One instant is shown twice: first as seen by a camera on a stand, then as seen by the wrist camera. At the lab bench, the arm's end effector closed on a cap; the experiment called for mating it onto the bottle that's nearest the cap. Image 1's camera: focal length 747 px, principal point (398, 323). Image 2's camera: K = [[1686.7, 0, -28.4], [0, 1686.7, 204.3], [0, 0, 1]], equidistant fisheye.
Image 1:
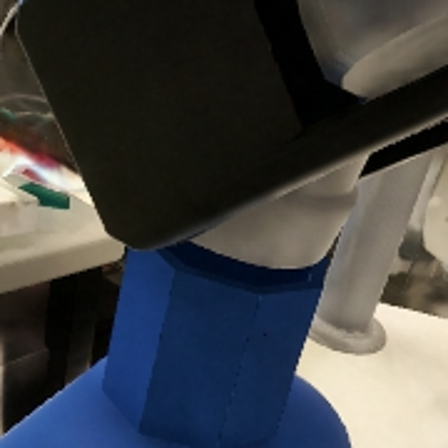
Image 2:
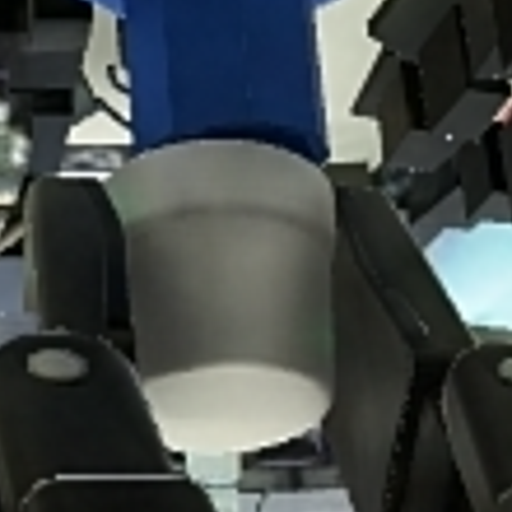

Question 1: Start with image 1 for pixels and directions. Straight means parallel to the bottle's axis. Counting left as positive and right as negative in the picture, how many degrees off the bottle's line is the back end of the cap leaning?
-12°

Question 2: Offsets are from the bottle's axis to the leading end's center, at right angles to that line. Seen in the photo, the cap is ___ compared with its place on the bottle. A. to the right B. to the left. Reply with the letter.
B

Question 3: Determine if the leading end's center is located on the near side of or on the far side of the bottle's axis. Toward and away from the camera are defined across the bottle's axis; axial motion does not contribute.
Far side

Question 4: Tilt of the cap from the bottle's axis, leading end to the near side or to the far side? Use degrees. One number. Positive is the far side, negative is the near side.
3

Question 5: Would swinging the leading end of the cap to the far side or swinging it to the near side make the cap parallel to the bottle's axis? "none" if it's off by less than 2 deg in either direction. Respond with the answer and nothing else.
Near side
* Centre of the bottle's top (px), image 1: (237, 244)
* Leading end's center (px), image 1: (216, 192)
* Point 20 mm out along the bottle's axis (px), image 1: (289, 47)
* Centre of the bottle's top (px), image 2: (232, 159)
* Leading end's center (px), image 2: (211, 207)
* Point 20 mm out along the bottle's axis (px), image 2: (247, 352)
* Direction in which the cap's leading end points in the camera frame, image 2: [0.02, -0.85, 0.53]
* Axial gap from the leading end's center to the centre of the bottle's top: 3.4 mm
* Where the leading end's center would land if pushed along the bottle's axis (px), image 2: (208, 175)
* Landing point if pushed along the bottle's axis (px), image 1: (209, 223)
